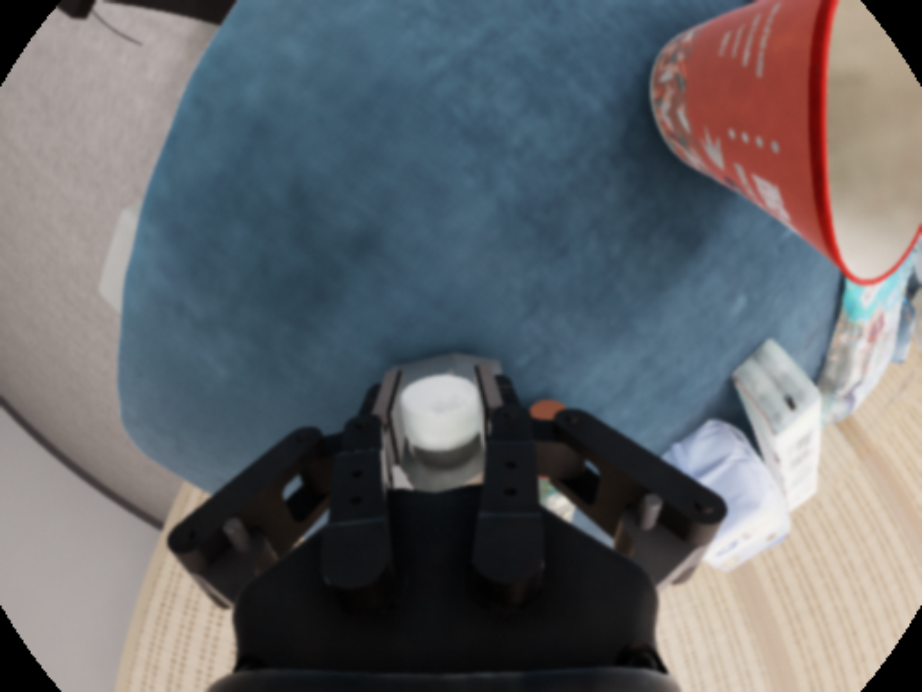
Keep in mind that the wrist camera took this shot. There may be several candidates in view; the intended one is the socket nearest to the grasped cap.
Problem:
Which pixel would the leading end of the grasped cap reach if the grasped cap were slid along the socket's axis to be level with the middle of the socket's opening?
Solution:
[445, 435]
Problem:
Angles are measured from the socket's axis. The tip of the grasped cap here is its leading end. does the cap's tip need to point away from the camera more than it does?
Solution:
yes
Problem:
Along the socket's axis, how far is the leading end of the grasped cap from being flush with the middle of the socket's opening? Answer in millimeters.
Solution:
7.4 mm
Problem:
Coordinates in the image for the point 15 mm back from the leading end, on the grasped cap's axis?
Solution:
[438, 395]
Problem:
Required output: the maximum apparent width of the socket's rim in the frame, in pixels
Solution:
74 px
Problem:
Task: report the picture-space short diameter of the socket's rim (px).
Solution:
64 px
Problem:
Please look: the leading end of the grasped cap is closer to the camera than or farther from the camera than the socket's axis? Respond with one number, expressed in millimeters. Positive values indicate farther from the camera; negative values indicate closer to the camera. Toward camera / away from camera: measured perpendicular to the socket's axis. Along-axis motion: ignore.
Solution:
0.2
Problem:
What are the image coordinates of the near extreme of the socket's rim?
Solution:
[454, 468]
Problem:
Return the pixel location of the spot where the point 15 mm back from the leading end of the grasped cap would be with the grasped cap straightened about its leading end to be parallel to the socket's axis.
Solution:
[436, 407]
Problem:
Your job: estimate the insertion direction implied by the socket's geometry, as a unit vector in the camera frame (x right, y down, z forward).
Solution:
[0.10, 0.67, 0.74]
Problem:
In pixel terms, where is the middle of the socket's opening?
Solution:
[444, 436]
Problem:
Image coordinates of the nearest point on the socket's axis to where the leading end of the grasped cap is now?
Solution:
[442, 427]
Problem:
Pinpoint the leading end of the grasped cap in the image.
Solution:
[442, 427]
